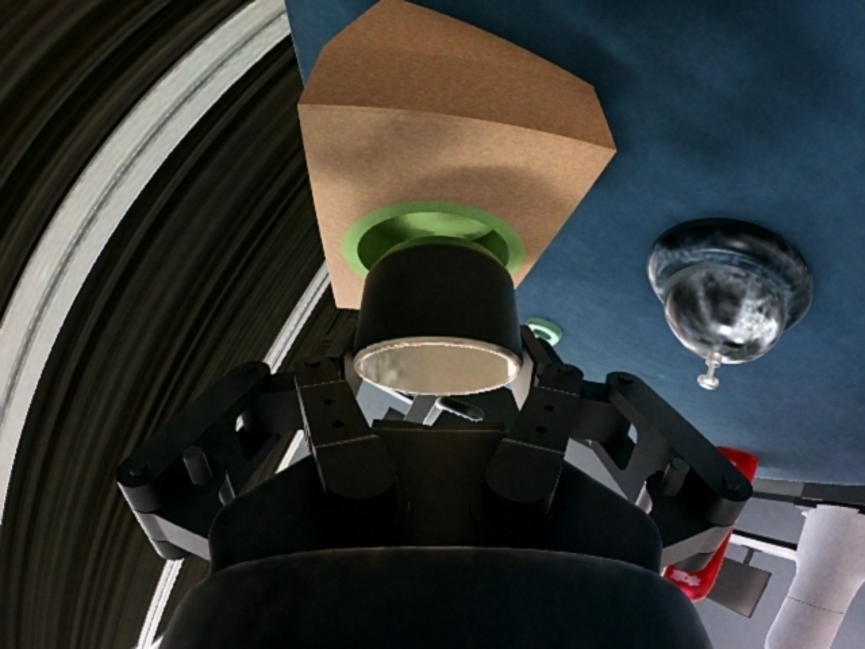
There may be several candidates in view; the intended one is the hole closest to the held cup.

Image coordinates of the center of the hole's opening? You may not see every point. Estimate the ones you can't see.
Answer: [433, 257]

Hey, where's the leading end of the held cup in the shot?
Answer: [439, 272]

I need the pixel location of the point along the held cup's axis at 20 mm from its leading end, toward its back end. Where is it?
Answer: [438, 317]

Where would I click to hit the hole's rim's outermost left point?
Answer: [358, 256]

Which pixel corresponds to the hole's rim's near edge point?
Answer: [434, 212]

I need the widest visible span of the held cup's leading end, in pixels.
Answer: 124 px

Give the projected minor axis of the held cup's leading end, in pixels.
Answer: 68 px

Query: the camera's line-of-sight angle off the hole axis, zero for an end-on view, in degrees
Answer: 60°

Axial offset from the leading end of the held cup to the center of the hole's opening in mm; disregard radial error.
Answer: 7 mm

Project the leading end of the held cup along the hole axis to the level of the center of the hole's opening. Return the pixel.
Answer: [439, 257]

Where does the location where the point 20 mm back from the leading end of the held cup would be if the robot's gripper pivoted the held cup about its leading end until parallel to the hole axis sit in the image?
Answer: [437, 319]

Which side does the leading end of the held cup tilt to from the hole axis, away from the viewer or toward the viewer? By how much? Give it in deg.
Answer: Away, 5°

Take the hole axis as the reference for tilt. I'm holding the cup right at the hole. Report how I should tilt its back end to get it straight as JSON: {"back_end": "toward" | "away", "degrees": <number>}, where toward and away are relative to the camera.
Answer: {"back_end": "away", "degrees": 5}
